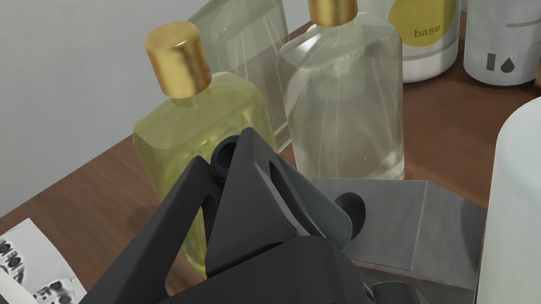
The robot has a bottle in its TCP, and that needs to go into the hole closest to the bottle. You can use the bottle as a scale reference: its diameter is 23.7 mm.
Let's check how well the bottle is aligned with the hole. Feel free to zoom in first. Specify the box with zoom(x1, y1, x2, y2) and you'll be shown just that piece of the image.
zoom(290, 144, 450, 304)
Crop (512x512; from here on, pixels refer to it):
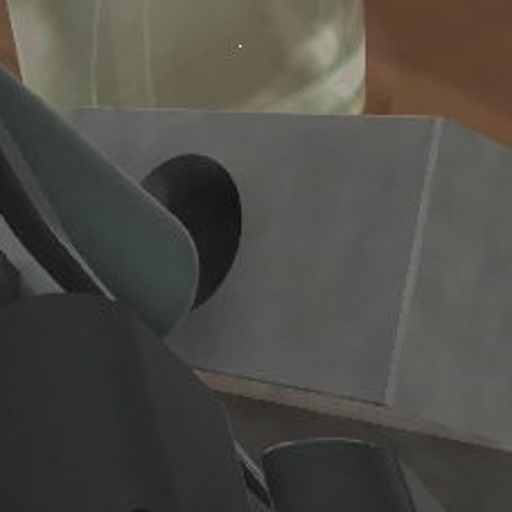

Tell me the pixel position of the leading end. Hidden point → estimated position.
(127, 284)

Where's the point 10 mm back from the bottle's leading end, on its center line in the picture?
(96, 260)

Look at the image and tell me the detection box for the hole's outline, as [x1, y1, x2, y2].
[116, 154, 241, 316]

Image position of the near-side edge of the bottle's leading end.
(194, 312)

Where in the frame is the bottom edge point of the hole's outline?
(151, 314)

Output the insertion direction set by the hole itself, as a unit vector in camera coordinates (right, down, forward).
[0.76, 0.31, 0.57]

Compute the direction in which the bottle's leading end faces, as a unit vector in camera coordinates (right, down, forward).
[0.52, 0.45, 0.73]

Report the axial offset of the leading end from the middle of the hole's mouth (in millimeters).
13.3

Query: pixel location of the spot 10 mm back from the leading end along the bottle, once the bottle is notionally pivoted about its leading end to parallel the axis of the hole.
(78, 268)

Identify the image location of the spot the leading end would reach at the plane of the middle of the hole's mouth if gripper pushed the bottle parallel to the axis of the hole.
(189, 304)

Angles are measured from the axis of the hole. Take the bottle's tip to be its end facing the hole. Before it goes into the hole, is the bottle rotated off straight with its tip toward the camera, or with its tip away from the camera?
It's rotated with its tip away from the camera.

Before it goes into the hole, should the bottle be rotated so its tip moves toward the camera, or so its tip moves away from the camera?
It should be rotated so its tip moves toward the camera.

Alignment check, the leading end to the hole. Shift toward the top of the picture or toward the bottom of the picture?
up

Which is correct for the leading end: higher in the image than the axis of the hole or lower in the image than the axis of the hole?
lower

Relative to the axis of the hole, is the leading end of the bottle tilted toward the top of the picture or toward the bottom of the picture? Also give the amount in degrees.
11 degrees down

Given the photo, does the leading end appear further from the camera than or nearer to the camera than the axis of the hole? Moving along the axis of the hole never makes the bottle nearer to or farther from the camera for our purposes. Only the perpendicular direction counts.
nearer

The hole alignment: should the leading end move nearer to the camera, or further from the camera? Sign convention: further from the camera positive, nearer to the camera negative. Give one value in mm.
6.7
